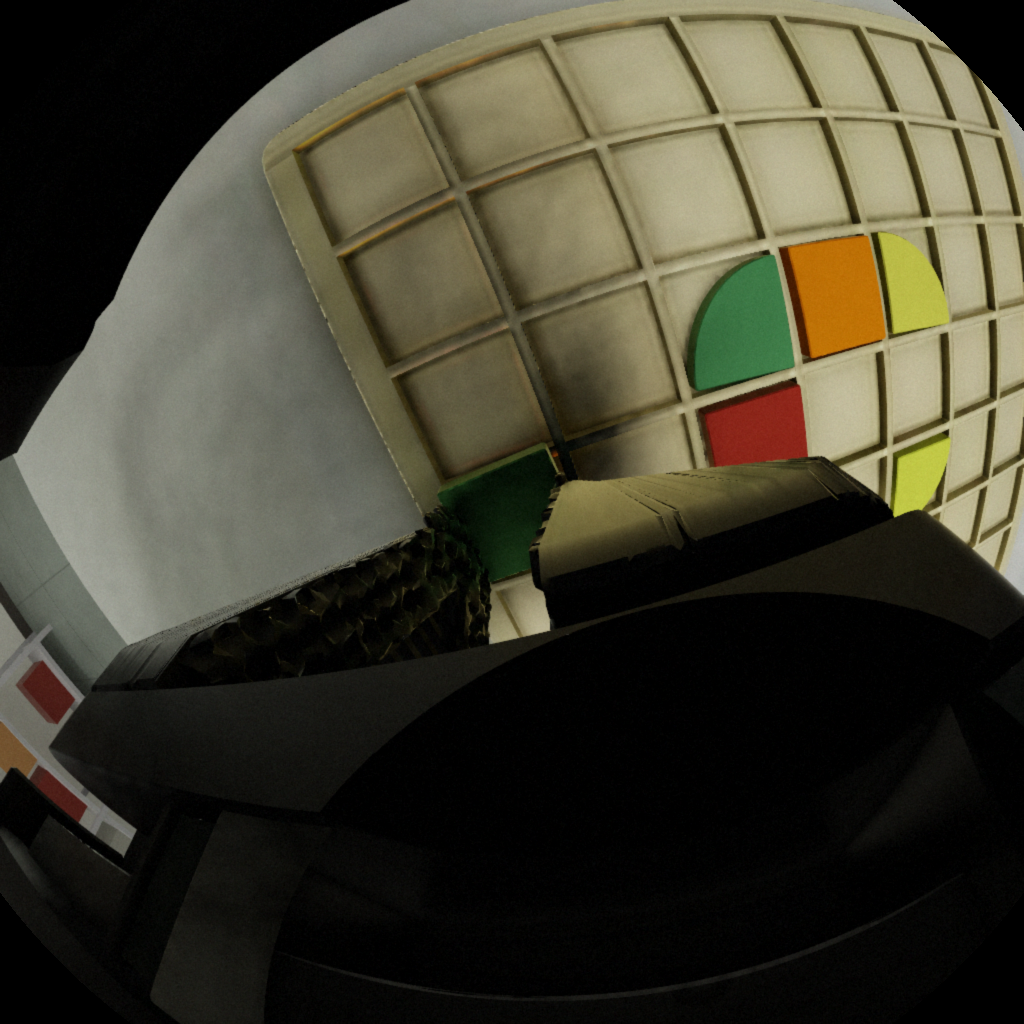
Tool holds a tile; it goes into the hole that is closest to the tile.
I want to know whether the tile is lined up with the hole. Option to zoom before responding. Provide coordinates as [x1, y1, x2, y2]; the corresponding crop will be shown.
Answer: [410, 370, 700, 660]
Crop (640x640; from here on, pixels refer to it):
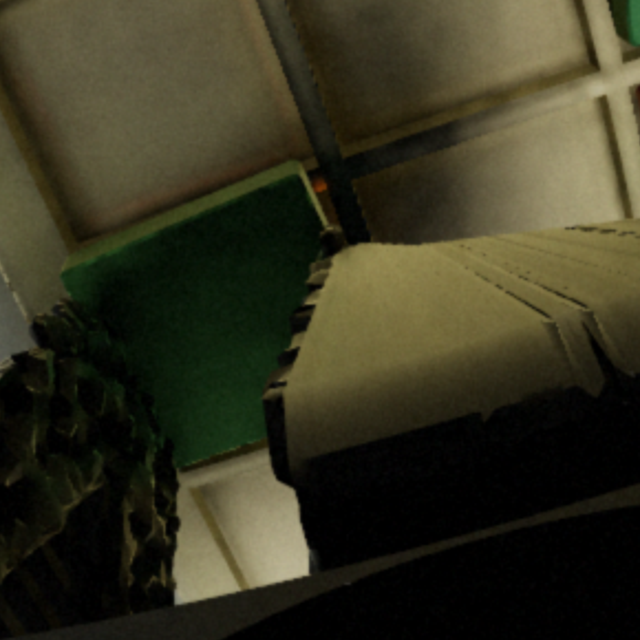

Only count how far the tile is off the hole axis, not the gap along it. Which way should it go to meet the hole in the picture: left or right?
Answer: Right

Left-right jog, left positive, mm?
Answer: -1.8 mm
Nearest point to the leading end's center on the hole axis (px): (247, 350)

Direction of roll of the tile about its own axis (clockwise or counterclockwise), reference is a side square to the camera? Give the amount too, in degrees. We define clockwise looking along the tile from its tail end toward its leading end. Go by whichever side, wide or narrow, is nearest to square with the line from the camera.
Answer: Counterclockwise, 30°

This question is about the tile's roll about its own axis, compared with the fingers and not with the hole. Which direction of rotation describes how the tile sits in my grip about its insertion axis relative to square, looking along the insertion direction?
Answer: Counterclockwise

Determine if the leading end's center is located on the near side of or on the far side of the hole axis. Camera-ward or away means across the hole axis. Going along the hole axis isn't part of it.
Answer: Near side

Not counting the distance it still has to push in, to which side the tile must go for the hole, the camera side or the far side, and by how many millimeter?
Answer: To the far side, 4.3 mm.
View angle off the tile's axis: 28°
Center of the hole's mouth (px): (247, 343)
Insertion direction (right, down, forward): [0.04, -0.47, 0.88]
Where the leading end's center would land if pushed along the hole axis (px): (233, 306)

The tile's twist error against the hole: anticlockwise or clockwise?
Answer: The twist error is anticlockwise.

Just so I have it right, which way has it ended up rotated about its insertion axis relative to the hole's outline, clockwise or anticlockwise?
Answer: Anticlockwise
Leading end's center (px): (232, 313)
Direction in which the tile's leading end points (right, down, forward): [0.05, -0.46, 0.88]
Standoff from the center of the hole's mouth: 1.4 mm
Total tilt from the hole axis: 1°
